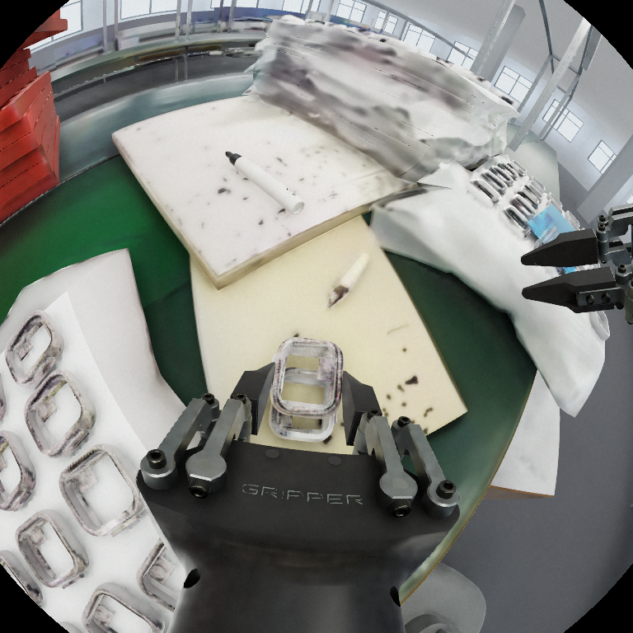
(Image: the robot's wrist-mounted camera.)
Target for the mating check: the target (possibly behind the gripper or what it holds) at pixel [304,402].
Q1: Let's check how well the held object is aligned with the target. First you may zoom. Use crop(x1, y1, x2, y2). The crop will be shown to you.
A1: crop(170, 300, 380, 510)
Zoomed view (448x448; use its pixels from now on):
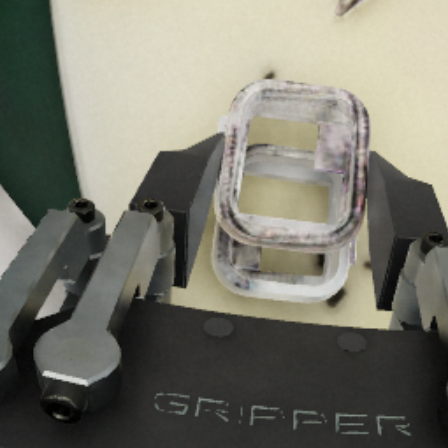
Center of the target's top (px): (287, 218)
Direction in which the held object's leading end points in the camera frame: [-0.09, 0.49, 0.87]
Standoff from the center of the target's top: 10.0 mm
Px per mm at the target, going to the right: 3.2
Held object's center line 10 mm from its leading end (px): (295, 159)
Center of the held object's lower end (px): (293, 169)
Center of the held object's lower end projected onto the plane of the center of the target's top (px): (287, 178)

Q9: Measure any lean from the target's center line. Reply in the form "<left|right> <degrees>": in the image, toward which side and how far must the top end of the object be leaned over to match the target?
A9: right 7.0

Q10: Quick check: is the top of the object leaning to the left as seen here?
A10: Yes.

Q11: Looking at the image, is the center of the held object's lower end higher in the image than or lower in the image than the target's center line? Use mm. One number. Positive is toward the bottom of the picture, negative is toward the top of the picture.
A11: -13.0

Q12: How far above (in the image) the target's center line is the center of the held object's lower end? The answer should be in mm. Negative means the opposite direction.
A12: +13.0
